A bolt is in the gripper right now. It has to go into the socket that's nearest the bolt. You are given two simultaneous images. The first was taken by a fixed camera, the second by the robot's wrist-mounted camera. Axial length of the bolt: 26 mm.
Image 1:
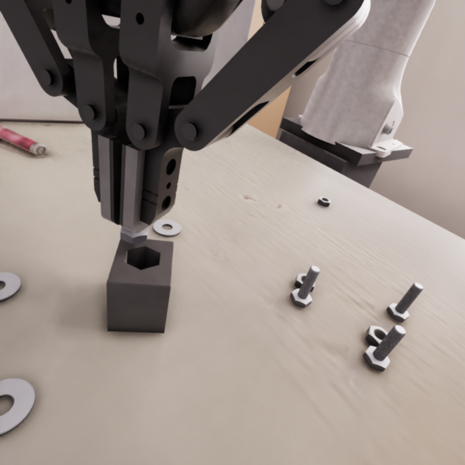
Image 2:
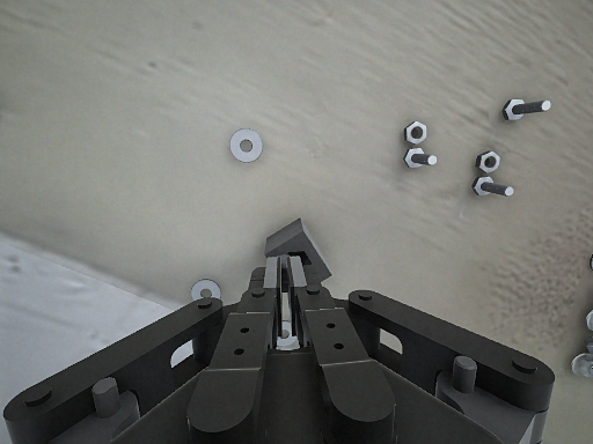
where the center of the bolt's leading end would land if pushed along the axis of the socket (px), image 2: (283, 260)
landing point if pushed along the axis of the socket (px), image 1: (134, 248)

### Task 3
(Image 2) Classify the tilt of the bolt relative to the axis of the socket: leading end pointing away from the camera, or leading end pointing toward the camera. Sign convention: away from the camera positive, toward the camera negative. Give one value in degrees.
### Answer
-1
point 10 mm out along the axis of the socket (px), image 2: (297, 271)
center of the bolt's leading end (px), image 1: (134, 235)
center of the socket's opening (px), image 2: (296, 264)
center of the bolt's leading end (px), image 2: (283, 265)

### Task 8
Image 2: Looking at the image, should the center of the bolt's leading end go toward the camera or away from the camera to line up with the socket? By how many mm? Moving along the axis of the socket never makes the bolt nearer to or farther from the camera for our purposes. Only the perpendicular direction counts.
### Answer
away, 3.1 mm

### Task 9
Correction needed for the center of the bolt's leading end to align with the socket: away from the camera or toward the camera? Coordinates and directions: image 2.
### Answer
away
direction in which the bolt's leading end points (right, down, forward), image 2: [-0.06, -0.26, 0.96]
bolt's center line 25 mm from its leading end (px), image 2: (284, 286)
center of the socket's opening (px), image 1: (143, 257)
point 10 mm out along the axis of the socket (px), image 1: (144, 240)
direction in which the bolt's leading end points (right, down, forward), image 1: [-0.22, 0.80, 0.57]
